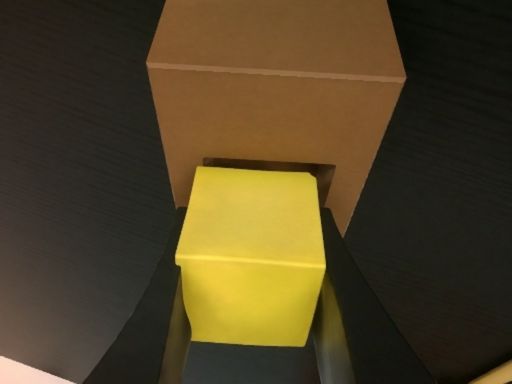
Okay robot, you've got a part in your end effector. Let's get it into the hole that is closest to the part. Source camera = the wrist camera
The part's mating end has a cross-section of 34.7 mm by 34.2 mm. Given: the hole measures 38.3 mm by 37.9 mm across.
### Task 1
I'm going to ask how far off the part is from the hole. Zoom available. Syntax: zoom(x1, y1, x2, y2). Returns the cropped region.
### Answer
zoom(130, 104, 410, 384)
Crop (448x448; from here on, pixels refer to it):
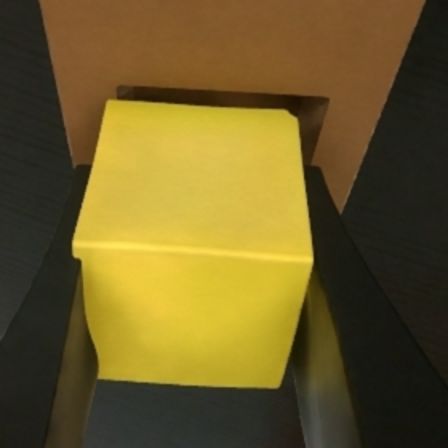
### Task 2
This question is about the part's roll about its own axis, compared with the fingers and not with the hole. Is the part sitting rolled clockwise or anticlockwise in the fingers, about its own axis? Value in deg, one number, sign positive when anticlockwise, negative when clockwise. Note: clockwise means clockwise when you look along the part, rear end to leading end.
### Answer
0
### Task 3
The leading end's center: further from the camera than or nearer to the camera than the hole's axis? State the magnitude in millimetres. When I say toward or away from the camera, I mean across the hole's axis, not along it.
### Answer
0.4 mm further
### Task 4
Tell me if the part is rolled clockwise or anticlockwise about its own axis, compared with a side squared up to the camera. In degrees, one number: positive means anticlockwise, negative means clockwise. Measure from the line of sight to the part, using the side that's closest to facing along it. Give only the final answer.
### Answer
-2
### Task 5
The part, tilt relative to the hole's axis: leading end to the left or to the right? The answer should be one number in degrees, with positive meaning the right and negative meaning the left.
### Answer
-1
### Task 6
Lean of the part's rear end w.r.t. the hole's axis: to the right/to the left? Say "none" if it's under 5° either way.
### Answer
none
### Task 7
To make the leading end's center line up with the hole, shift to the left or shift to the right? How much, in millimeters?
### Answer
3.7 mm right
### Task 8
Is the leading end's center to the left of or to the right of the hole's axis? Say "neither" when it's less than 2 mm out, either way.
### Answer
Left
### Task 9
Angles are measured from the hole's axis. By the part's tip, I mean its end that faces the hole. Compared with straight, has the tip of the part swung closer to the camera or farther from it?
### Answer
farther
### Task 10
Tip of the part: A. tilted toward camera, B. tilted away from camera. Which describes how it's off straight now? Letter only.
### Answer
B
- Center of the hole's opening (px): [216, 153]
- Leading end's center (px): [196, 174]
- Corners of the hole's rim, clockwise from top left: [113, 84], [330, 97], [298, 208], [125, 197]
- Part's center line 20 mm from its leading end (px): [194, 251]
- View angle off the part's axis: 42°
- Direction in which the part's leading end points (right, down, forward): [0.01, -0.63, 0.78]
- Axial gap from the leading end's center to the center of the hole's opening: 5.0 mm
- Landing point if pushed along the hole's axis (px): [197, 153]
